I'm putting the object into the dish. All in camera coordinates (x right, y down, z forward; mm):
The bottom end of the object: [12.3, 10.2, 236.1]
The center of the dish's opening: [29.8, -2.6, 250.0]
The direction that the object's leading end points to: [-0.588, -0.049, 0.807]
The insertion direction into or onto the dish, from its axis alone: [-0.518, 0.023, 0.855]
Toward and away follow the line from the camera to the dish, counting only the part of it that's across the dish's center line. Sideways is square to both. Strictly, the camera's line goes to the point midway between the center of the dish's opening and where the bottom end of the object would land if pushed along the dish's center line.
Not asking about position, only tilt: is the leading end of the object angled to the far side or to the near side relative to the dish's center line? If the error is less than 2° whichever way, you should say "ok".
near side

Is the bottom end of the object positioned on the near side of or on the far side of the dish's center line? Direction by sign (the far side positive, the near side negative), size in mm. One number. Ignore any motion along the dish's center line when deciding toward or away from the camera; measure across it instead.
-22.2

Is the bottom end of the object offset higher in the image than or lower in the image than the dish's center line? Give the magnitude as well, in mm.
lower, 12.8 mm

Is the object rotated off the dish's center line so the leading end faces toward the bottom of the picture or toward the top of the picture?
up
